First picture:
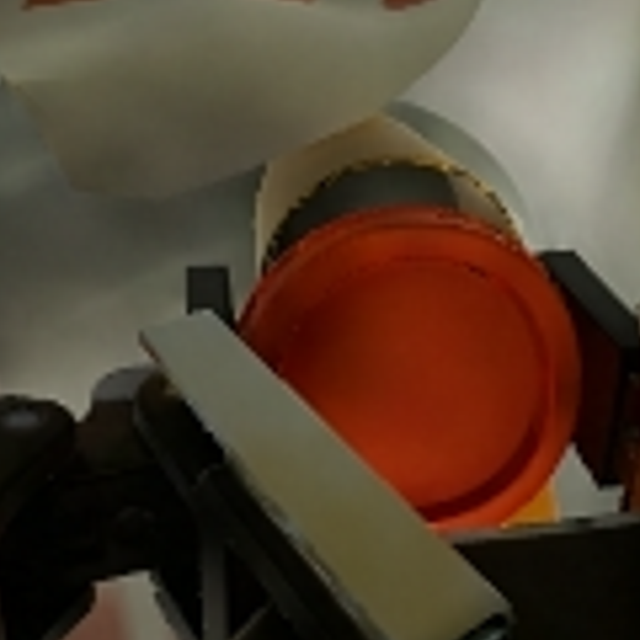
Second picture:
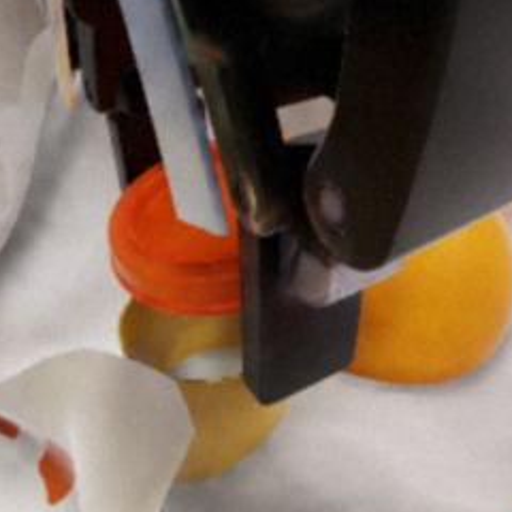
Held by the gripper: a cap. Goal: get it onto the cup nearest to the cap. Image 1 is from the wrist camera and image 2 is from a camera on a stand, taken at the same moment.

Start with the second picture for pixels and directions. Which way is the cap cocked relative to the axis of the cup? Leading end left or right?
right
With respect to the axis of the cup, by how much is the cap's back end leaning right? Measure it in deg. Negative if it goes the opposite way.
-6
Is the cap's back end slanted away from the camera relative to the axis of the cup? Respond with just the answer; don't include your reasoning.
no
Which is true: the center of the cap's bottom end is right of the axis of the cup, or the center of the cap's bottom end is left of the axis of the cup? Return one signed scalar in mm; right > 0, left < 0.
6.8
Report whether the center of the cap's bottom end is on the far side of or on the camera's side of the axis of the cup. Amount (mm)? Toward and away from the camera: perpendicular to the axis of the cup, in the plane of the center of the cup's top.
camera's side, 1.6 mm
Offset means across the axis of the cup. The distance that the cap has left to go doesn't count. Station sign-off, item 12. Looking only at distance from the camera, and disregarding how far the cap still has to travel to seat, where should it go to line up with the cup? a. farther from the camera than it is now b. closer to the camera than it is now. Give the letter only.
a
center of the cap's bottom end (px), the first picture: [405, 381]
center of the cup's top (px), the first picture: [396, 290]
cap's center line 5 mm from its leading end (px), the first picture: [413, 392]
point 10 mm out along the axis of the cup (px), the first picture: [412, 313]
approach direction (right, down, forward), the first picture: [-0.08, -0.27, 0.96]
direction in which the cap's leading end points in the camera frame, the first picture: [-0.04, -0.14, 0.99]
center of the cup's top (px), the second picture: [212, 311]
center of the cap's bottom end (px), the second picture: [231, 226]
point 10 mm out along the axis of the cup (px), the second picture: [206, 275]
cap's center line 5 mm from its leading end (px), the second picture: [225, 206]
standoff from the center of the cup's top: 22.3 mm
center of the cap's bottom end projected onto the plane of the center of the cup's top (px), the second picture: [242, 311]
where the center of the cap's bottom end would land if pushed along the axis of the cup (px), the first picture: [370, 323]
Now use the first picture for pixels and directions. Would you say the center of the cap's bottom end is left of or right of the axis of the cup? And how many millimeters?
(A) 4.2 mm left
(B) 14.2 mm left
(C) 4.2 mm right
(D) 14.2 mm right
A
